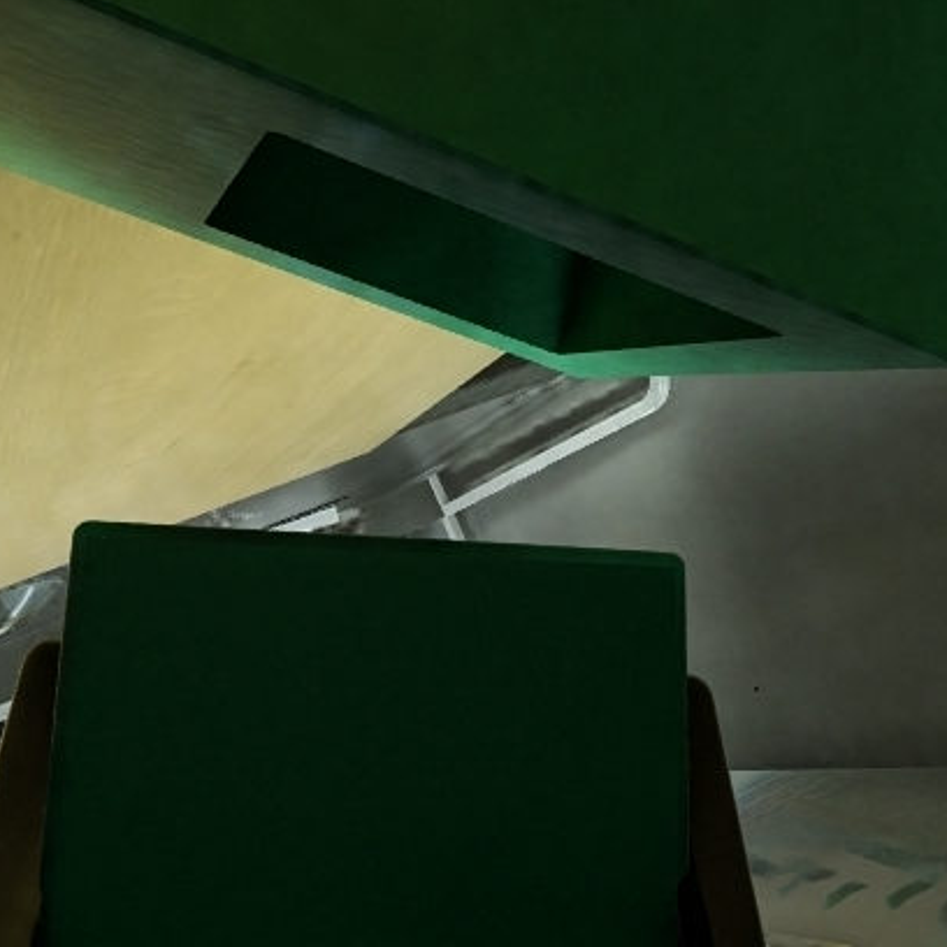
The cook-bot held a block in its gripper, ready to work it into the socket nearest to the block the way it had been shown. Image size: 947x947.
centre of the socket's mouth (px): [451, 271]
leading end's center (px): [363, 551]
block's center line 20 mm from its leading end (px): [353, 753]
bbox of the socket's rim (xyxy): [198, 128, 789, 354]
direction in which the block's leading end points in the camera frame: [0.05, -0.98, 0.20]
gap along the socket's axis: 32.0 mm
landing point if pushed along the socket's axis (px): [454, 261]
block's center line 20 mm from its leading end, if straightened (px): [304, 740]

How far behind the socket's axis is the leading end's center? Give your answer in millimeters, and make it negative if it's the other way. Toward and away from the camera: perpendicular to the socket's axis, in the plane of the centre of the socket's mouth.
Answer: -5.4

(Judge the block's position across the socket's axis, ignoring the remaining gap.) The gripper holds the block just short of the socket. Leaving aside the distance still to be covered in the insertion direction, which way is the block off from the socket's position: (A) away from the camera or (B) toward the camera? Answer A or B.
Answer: B

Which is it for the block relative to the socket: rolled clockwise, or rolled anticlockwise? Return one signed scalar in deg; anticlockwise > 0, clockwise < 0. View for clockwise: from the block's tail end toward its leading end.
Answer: 11

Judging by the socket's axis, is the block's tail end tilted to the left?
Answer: no

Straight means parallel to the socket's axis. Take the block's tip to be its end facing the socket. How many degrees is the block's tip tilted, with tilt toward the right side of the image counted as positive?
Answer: -14°

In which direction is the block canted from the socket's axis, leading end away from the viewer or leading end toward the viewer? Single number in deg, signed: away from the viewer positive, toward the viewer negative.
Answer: 7

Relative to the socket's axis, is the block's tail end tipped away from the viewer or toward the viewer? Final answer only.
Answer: toward
